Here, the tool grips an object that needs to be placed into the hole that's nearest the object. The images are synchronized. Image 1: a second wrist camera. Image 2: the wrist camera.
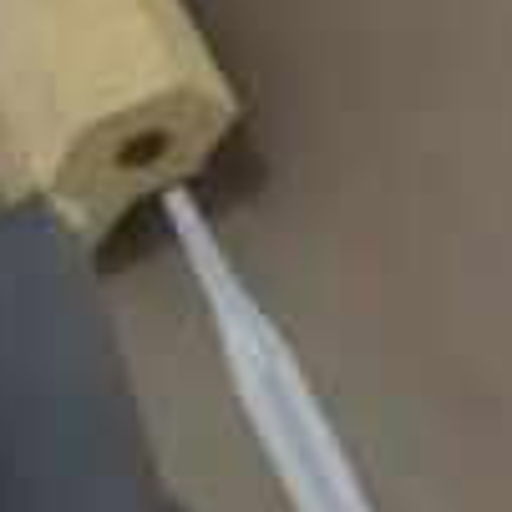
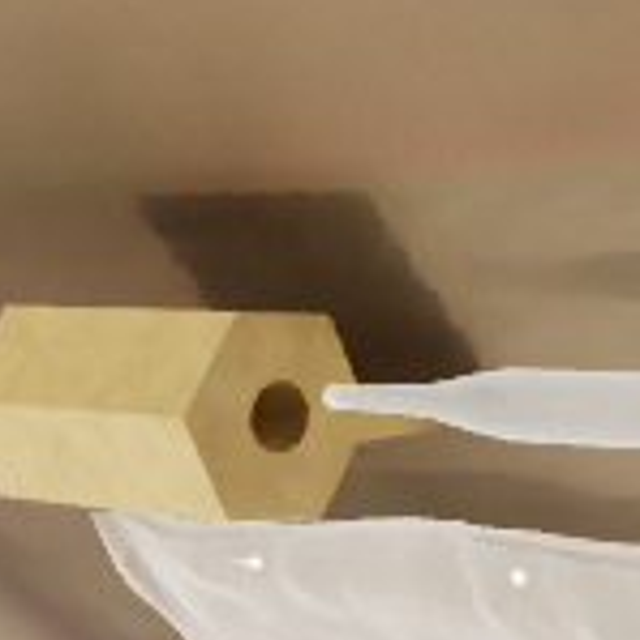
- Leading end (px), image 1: (174, 195)
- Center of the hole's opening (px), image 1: (142, 150)
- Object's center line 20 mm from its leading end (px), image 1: (242, 329)
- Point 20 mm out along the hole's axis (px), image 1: (209, 280)
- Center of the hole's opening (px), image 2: (280, 417)
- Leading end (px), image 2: (333, 395)
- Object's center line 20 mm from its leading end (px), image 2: (471, 402)
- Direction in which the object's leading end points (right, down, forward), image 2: [-0.79, 0.00, 0.62]
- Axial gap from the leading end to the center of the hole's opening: 6.1 mm
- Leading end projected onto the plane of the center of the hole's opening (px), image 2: (294, 393)
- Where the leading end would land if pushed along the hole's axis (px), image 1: (154, 157)
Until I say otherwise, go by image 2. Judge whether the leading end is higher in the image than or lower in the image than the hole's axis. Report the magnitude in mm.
2.6 mm higher
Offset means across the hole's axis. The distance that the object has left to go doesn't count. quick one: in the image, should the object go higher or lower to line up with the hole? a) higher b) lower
b
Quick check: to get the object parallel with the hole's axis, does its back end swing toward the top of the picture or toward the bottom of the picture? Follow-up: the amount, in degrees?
1° down
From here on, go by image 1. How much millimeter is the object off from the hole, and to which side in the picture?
0.9 mm to the right
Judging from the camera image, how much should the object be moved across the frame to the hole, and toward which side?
0.9 mm toward the left
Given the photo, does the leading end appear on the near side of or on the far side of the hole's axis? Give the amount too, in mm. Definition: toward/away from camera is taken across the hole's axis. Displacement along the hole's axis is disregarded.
2.9 mm to the far side
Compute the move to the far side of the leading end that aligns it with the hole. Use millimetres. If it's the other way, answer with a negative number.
-2.9
